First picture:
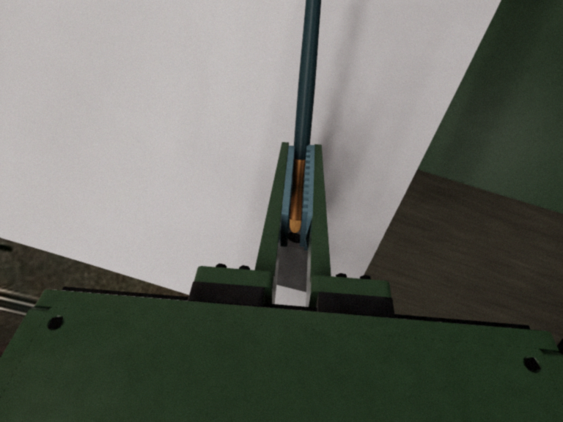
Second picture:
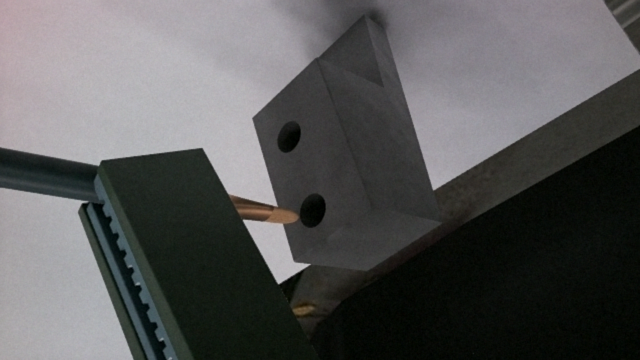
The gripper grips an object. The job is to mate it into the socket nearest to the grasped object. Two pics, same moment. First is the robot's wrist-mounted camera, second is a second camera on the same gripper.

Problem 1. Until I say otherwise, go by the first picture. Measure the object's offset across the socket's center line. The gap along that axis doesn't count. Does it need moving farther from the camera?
Yes.

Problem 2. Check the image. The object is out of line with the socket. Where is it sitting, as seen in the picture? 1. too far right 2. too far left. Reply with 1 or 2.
2

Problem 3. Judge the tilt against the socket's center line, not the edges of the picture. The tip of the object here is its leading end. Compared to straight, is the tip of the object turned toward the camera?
Yes

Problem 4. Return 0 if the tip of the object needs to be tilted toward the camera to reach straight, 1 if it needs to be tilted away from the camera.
1

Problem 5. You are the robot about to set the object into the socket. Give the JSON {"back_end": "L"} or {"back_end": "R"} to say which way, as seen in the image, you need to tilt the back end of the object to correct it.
{"back_end": "R"}
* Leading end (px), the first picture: (294, 232)
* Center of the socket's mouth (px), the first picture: (295, 237)
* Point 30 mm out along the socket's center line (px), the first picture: (311, 194)
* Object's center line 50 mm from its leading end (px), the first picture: (301, 144)
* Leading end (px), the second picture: (297, 218)
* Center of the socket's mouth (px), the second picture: (312, 210)
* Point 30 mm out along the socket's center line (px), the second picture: (219, 191)
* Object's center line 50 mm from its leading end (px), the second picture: (94, 183)
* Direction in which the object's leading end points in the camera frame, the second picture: [0.85, 0.18, 0.50]
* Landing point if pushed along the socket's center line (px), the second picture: (311, 221)
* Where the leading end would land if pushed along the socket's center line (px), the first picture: (292, 239)
